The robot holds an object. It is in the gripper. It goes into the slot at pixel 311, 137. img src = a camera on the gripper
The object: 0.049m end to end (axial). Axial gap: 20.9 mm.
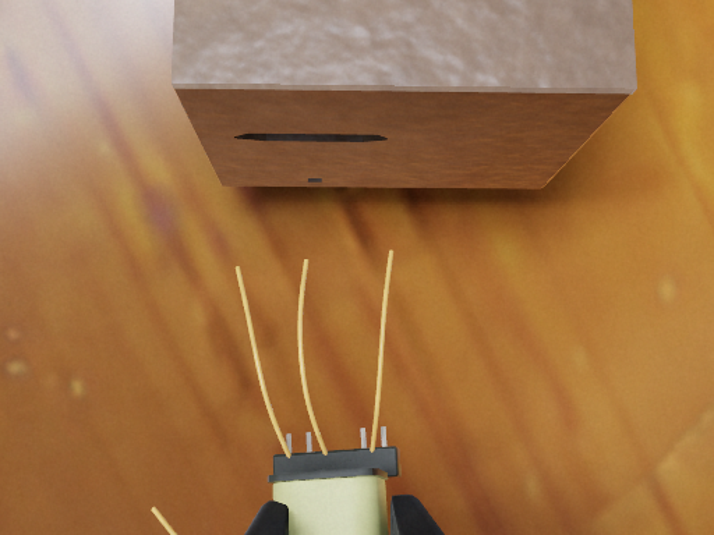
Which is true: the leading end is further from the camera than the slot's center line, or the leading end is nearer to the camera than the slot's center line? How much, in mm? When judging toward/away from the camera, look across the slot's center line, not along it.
9.9 mm nearer

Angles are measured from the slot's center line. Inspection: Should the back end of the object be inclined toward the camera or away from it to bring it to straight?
The back end should be inclined 8° away from the camera.

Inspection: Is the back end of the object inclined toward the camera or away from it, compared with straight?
The back end is inclined 8° toward the camera.

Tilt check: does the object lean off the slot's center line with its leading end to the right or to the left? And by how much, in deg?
3 degrees left

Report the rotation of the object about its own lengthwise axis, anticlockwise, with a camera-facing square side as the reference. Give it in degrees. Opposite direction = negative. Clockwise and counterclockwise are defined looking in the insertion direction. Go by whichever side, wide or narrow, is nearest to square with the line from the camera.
11

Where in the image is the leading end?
(313, 258)

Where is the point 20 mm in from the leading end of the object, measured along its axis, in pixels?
(319, 401)

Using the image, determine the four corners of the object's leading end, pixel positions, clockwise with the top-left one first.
(237, 265), (389, 249), (390, 251), (239, 267)

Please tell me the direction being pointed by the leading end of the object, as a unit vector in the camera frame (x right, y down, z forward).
[-0.06, -0.95, 0.30]

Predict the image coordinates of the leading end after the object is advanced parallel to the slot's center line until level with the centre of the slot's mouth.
(314, 115)
